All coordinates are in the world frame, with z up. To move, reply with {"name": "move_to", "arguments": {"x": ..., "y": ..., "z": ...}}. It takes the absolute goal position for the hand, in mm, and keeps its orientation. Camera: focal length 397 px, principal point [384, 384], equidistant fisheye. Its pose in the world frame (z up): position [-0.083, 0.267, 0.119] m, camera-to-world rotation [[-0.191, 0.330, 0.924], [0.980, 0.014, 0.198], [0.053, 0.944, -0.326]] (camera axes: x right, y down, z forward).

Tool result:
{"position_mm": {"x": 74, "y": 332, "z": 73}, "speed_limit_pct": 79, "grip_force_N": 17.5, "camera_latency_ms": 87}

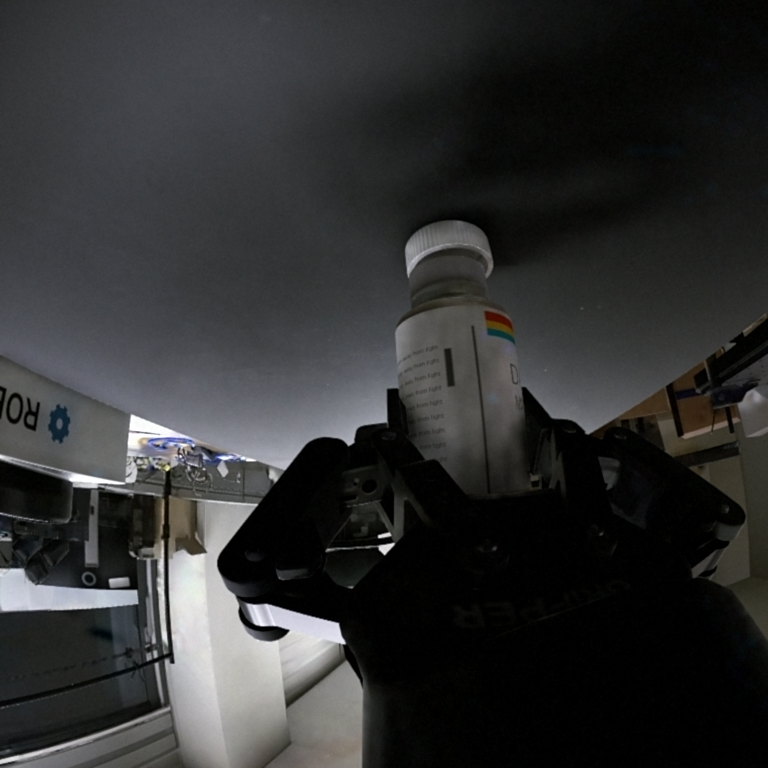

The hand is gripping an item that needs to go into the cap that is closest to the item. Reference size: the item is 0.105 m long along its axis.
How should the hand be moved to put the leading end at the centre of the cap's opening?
{"name": "move_to", "arguments": {"x": 73, "y": 334, "z": 70}}
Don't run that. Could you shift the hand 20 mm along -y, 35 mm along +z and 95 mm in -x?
{"name": "move_to", "arguments": {"x": -21, "y": 312, "z": 108}}
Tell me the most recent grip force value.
17.5 N
